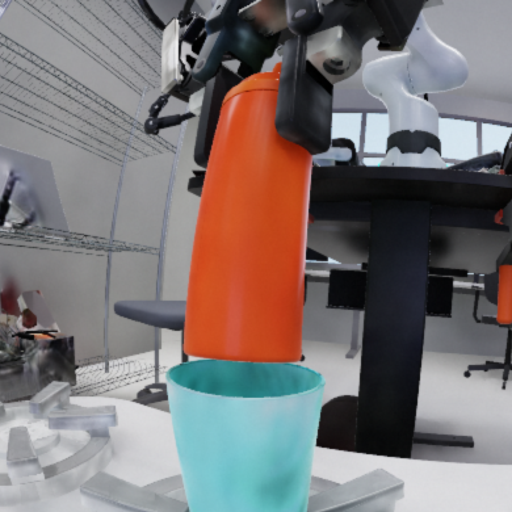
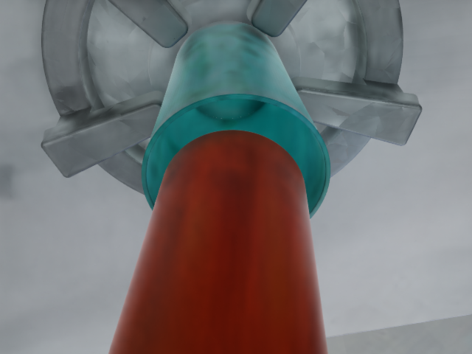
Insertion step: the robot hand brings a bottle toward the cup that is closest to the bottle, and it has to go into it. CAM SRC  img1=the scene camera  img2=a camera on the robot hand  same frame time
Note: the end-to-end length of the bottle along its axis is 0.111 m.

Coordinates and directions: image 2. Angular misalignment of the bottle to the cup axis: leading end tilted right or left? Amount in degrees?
right, 4°
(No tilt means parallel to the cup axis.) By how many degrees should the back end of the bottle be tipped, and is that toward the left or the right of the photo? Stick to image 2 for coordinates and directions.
4°, toward the right.
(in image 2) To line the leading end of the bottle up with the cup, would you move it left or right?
right
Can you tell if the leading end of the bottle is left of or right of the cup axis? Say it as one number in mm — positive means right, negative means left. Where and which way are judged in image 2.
-1
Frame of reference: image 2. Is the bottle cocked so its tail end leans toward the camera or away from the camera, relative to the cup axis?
toward
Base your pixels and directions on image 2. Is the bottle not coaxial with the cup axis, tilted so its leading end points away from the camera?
yes
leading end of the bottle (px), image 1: (242,358)
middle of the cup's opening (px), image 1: (245,374)
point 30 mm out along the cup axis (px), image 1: (250,274)
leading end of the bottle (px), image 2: (233,193)
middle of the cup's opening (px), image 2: (236,180)
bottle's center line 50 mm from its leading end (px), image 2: (221,341)
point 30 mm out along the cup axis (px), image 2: (242,263)
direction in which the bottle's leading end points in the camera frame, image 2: [0.04, -0.46, 0.89]
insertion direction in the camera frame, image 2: [-0.04, -0.57, 0.82]
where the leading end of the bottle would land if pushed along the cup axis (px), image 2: (232,182)
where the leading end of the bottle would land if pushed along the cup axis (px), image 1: (241,374)
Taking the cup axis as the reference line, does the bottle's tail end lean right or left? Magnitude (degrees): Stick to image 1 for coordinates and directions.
right, 1°
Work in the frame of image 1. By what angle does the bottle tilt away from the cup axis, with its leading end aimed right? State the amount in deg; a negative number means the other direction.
-1
